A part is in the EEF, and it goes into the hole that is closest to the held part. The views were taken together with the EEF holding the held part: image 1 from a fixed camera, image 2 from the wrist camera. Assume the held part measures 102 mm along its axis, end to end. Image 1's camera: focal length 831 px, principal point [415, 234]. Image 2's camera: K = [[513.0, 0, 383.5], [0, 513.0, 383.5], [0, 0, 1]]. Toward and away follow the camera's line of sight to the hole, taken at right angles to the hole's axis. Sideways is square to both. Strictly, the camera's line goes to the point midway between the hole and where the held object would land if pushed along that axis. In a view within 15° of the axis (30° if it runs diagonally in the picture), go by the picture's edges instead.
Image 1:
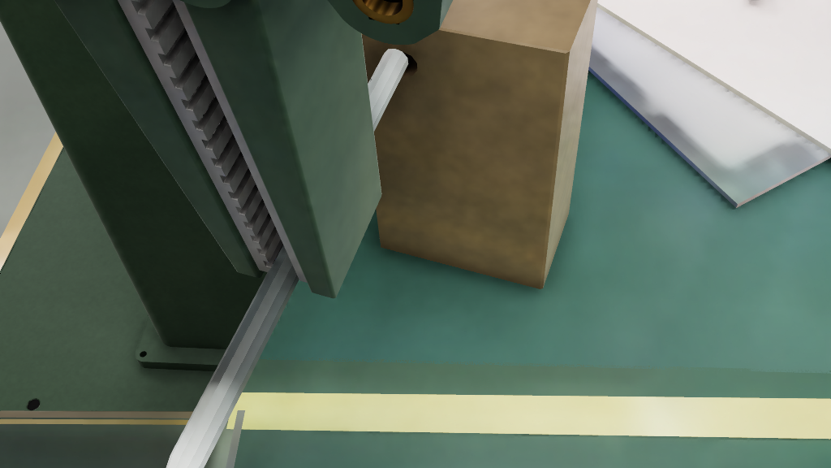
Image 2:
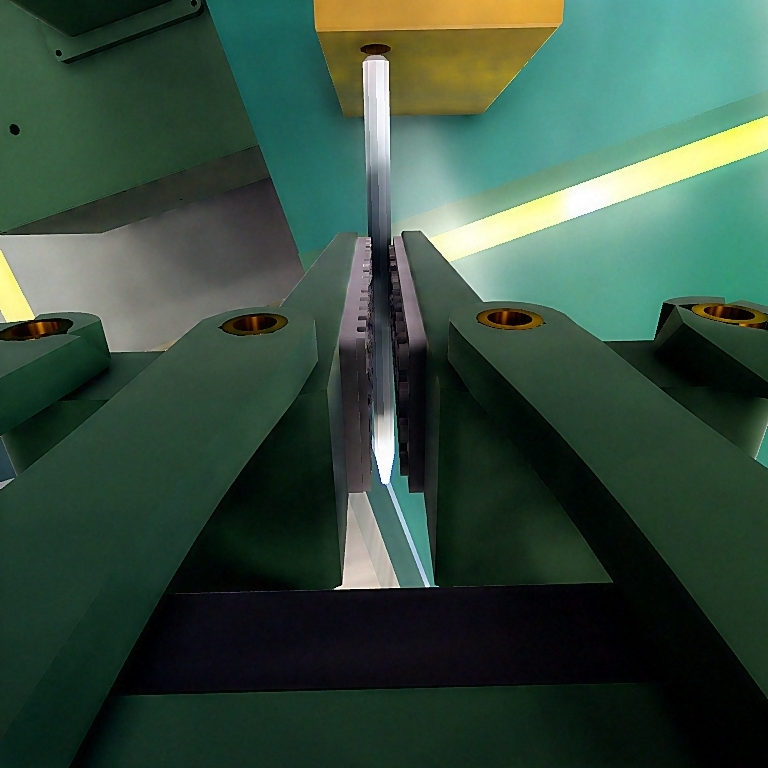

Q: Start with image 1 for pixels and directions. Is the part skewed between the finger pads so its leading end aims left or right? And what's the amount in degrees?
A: 0.1° right

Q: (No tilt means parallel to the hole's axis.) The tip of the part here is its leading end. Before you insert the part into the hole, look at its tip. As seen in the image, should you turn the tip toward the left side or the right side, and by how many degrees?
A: The right side, 3.1 degrees

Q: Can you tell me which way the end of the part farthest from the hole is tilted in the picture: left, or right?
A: Right

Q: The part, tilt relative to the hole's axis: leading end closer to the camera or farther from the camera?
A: closer

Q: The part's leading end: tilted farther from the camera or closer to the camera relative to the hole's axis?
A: closer

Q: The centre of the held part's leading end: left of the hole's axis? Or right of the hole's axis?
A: left

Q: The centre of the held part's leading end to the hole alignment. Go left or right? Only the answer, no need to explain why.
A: right

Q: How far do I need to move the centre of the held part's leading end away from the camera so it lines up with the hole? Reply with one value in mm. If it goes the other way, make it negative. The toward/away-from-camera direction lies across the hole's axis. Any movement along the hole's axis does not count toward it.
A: +3.7

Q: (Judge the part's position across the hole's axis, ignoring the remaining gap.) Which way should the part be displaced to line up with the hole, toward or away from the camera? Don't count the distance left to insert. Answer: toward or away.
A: away
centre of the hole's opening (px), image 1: [403, 64]
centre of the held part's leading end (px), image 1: [397, 55]
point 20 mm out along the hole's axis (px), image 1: [367, 123]
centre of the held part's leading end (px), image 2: [375, 56]
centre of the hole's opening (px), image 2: [375, 49]
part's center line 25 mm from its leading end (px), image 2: [378, 188]
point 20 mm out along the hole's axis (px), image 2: [377, 153]
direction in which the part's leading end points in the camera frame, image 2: [-0.02, -0.92, -0.39]
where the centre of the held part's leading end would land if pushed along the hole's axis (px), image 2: [375, 42]
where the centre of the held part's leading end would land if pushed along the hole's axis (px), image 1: [402, 48]
